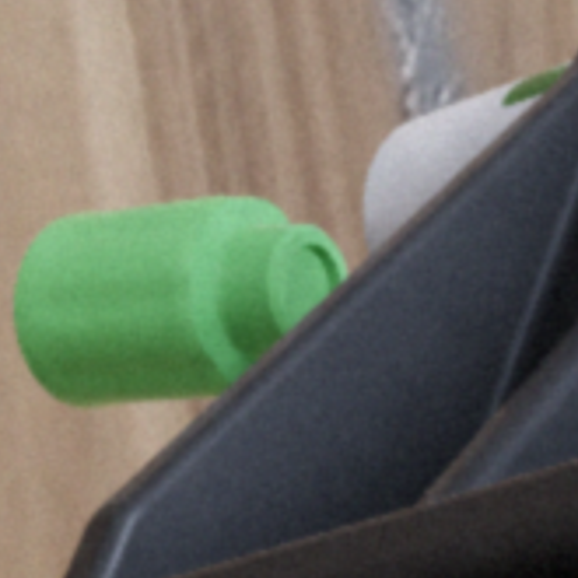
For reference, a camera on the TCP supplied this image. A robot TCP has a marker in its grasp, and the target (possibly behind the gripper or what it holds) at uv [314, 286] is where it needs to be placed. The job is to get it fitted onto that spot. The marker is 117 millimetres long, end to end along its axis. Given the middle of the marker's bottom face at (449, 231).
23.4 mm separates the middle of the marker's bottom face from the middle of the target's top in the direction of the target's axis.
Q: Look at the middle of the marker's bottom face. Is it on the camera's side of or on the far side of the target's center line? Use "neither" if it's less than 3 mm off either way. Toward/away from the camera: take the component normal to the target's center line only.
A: Camera's side

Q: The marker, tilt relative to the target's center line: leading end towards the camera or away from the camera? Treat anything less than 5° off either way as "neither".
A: Away

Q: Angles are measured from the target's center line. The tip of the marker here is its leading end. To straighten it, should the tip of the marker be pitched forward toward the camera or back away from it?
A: The tip should be pitched forward toward the camera.

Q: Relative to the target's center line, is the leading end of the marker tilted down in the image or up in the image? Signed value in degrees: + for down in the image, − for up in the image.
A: 7

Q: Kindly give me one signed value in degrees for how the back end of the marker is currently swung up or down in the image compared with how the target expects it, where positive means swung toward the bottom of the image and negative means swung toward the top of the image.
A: -7°
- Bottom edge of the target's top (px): (321, 352)
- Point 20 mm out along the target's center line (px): (510, 267)
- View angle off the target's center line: 51°
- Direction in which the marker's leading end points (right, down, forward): [-0.60, 0.33, 0.73]
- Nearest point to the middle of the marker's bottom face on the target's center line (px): (546, 263)
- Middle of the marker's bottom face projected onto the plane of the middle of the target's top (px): (214, 258)
